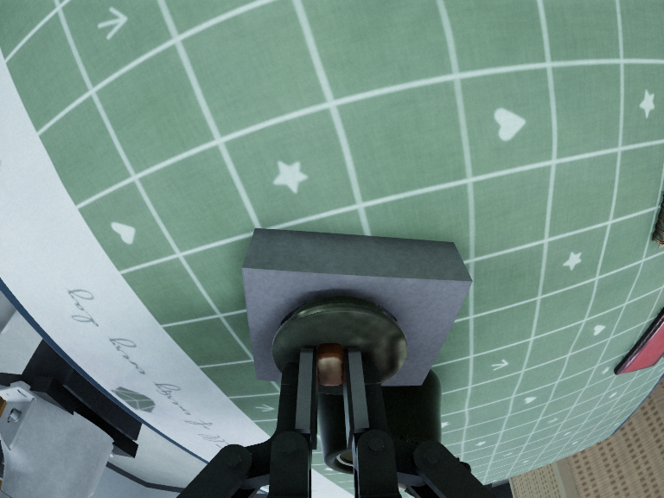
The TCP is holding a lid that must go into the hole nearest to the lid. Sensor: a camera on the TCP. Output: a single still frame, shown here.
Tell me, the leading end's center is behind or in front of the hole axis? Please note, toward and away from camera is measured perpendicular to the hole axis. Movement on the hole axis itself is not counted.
in front

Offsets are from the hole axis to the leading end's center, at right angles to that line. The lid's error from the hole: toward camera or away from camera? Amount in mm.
Toward camera, 7 mm.

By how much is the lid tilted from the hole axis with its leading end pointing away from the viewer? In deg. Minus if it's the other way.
3

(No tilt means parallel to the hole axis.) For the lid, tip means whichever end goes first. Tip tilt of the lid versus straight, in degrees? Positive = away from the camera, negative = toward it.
+3°

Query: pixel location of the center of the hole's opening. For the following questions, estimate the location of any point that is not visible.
[339, 341]

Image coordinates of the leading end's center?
[339, 335]

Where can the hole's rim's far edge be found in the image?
[340, 375]

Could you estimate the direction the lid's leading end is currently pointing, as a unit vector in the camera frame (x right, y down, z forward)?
[0.00, -0.54, 0.84]

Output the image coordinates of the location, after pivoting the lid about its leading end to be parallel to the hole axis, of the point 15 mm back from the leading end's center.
[340, 361]

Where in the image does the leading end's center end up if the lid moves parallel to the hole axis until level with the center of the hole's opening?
[339, 332]
